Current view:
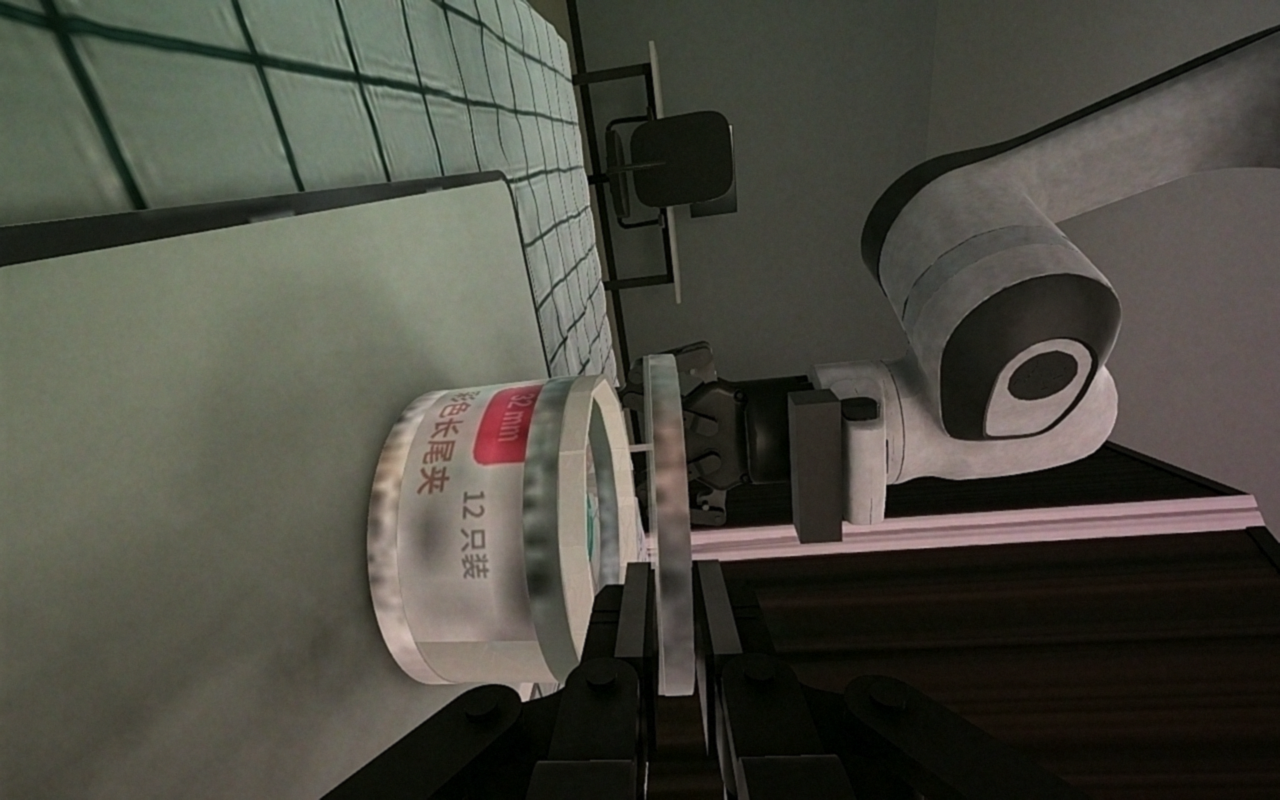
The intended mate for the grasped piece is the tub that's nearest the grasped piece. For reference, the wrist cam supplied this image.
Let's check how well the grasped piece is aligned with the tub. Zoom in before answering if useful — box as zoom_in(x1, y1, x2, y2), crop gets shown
zoom_in(340, 190, 920, 770)
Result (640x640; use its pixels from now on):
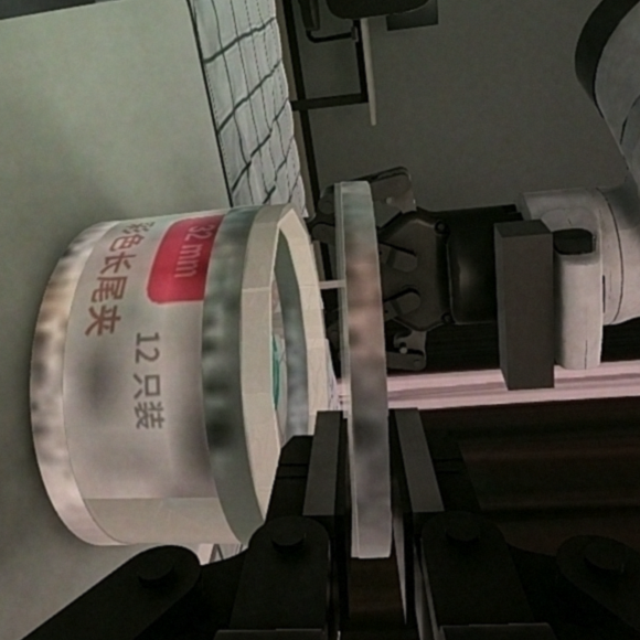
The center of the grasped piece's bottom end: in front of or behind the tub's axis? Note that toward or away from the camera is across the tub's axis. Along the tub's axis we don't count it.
in front
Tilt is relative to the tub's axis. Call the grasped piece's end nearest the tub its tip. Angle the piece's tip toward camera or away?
away
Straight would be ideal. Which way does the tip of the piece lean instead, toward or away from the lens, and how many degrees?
Toward the lens, 6°
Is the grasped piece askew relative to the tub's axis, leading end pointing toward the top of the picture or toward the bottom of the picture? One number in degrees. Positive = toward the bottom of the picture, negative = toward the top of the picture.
-1
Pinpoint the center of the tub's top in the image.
[305, 366]
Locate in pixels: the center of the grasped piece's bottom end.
[343, 359]
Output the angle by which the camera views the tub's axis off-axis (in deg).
80 deg
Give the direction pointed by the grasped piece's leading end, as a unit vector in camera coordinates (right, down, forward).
[-1.00, 0.05, 0.02]
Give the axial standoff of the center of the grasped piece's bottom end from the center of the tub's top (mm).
12.8 mm
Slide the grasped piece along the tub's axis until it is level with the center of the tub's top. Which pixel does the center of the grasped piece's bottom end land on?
[299, 362]
